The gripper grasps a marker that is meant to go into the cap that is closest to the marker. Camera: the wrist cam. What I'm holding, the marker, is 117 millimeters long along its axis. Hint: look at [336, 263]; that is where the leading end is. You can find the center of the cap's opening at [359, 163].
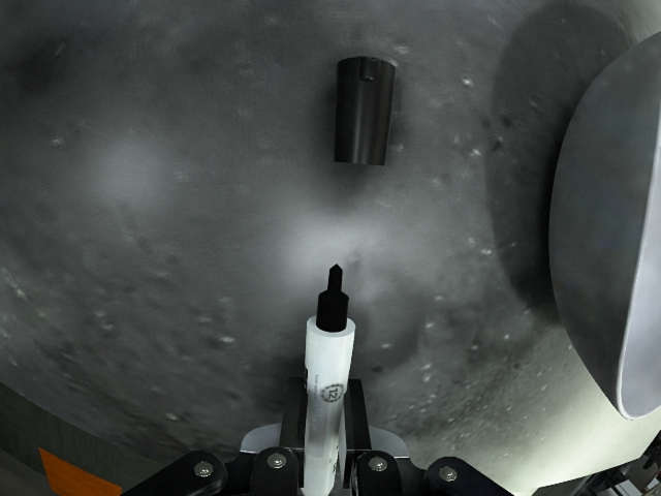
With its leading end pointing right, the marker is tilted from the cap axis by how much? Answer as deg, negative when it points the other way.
0

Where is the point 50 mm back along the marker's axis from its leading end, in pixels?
[325, 392]

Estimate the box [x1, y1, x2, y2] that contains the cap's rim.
[342, 162, 376, 165]

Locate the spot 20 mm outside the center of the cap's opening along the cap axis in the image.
[353, 226]

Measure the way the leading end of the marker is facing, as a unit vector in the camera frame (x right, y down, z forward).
[0.08, -0.96, -0.27]

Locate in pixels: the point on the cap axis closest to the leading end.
[351, 256]

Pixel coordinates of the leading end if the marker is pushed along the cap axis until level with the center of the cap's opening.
[344, 162]

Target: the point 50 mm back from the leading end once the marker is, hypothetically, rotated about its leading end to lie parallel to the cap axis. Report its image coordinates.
[325, 393]
